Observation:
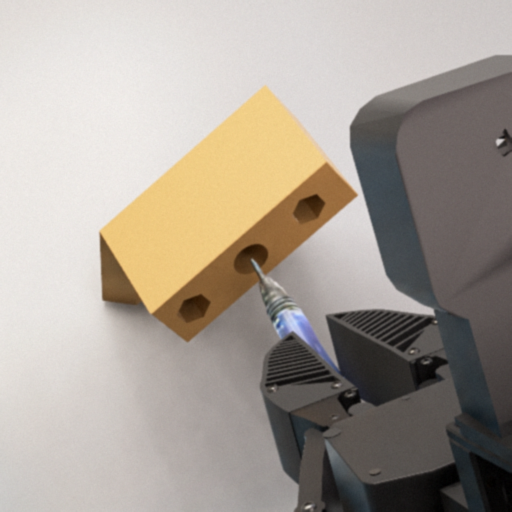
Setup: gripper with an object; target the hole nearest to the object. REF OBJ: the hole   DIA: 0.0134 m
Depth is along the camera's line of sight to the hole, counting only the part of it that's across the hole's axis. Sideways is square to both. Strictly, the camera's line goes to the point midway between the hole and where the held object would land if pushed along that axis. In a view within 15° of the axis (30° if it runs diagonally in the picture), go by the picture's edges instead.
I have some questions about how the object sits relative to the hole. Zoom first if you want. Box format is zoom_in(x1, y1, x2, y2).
zoom_in(200, 240, 340, 380)
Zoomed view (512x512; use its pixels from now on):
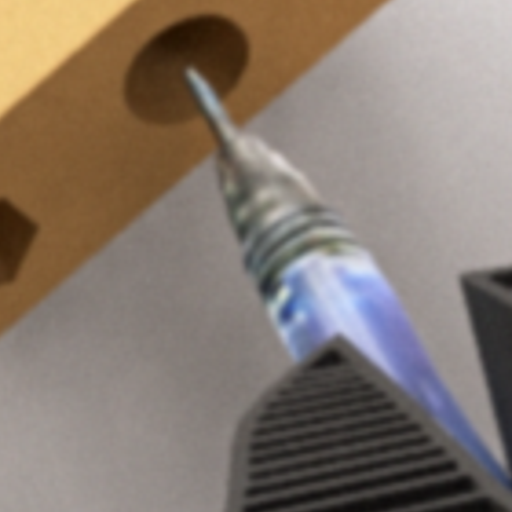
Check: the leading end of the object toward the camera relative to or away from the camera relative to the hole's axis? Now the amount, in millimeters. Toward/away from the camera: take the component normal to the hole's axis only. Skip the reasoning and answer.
toward, 1.9 mm
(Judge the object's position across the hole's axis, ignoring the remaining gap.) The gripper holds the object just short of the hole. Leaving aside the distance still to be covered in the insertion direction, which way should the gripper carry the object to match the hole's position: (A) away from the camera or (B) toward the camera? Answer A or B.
A
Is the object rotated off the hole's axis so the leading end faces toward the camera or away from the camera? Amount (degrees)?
toward, 7°
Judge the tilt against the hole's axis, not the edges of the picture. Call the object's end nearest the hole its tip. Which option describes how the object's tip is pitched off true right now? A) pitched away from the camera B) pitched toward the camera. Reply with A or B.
B
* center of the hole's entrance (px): x=186, y=70
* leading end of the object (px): x=187, y=71
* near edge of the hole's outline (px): x=159, y=31
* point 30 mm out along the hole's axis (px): x=323, y=265
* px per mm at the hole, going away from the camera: 6.9
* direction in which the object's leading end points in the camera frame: [-0.43, -0.70, 0.57]
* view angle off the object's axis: 55°
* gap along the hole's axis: 1.9 mm
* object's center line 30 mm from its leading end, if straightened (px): x=325, y=267
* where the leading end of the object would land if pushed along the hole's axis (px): x=179, y=59
